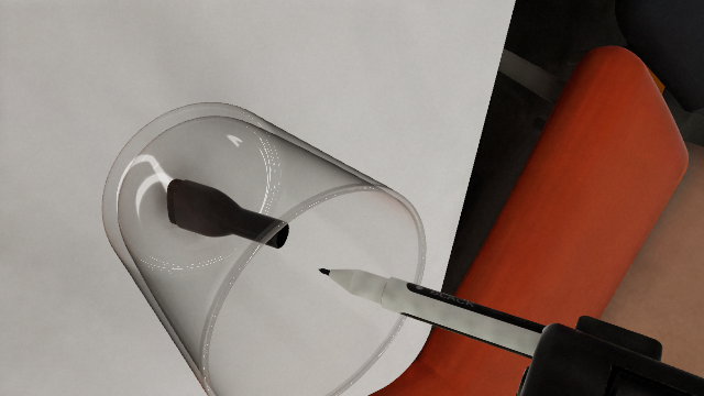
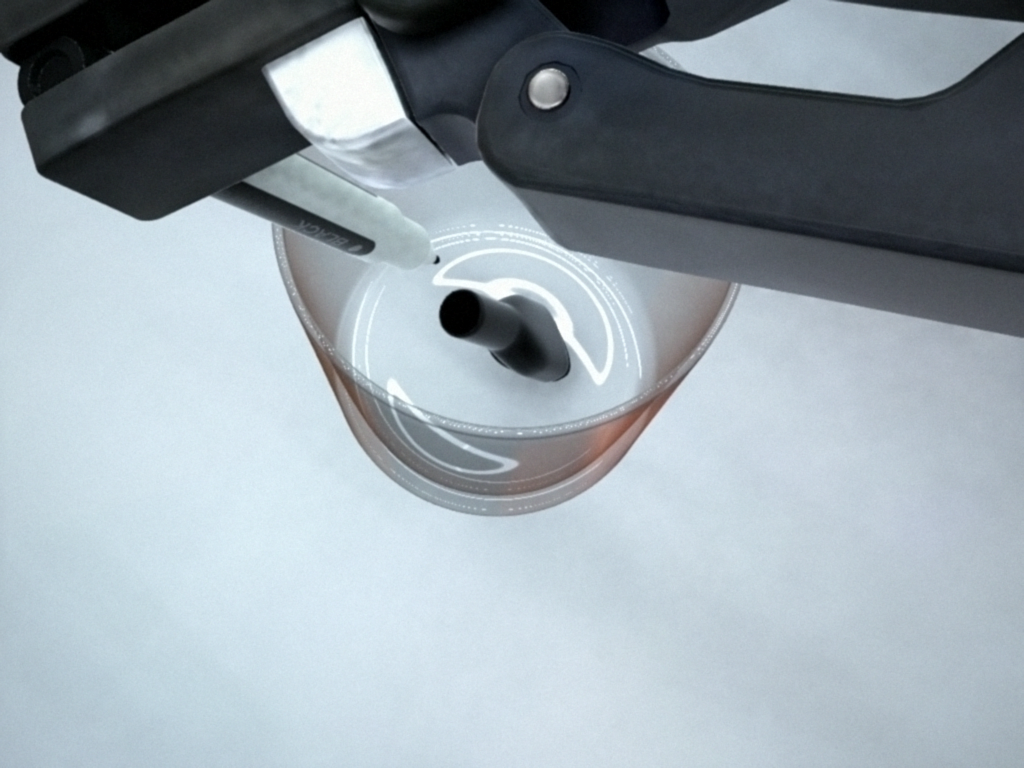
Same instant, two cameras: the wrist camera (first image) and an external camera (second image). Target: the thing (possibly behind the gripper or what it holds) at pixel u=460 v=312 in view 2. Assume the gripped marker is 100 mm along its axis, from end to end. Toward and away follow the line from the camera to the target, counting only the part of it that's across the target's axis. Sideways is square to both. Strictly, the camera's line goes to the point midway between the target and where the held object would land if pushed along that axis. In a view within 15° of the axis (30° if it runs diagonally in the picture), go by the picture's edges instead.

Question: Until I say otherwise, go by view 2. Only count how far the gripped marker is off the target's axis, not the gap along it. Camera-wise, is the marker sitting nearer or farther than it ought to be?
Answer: nearer
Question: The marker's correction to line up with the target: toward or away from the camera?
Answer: Away
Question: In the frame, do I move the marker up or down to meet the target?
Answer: down
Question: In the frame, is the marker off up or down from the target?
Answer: up
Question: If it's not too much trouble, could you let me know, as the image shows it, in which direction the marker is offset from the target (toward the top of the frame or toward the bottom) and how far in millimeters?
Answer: Toward the top of the frame, 8 mm
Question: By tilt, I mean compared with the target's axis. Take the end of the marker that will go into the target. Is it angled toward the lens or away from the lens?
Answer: Away from the lens
